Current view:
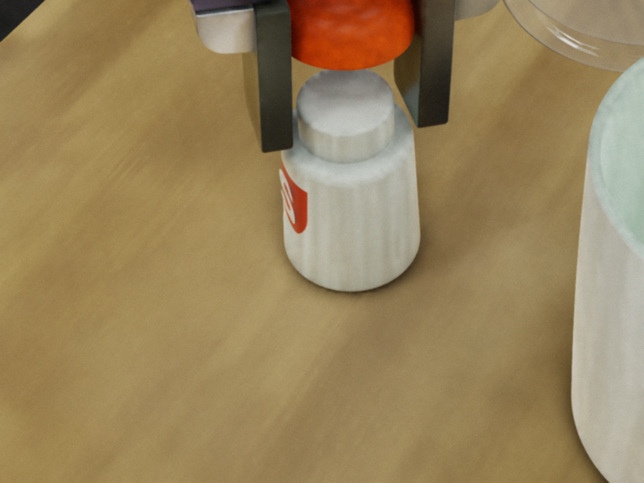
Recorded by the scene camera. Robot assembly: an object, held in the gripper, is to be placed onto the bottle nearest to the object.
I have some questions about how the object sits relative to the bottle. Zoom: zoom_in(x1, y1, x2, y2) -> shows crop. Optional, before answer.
zoom_in(270, 0, 480, 210)
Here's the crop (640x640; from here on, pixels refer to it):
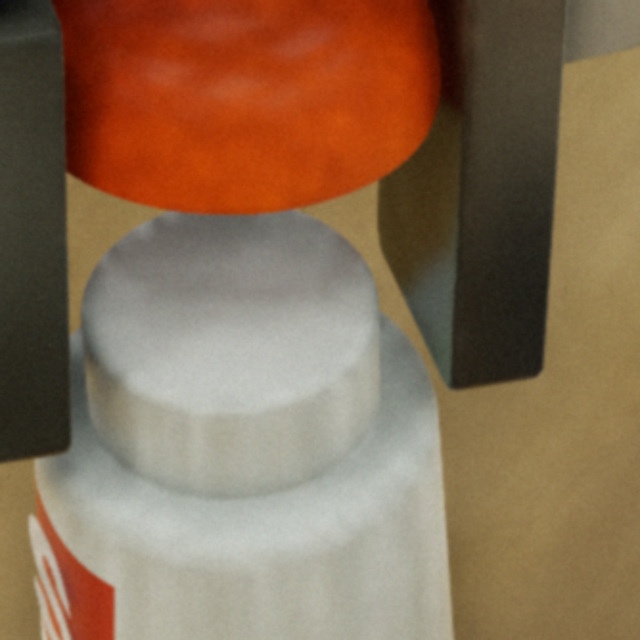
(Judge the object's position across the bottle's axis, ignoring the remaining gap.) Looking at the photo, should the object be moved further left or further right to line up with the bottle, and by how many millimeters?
Further left, 1 mm
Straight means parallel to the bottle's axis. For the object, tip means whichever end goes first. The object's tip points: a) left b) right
a
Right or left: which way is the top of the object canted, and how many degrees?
Right, 2 degrees
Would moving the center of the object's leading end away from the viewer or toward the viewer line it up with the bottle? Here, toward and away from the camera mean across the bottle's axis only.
toward
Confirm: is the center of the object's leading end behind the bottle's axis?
yes
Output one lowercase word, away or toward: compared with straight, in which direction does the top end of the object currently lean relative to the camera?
away
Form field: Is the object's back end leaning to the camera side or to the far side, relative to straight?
The back end leans 9° to the far side.
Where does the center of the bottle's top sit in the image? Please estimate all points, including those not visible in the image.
(228, 299)
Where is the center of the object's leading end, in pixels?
(230, 101)
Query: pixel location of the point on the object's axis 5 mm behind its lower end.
(229, 40)
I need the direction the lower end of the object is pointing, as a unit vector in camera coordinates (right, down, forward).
[0.01, 0.74, 0.67]
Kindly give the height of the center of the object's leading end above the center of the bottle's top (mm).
15
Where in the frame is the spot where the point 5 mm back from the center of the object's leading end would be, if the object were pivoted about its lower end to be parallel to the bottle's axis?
(227, 47)
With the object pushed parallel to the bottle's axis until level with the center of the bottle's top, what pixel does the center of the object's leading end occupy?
(237, 252)
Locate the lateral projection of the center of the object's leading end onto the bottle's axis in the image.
(220, 148)
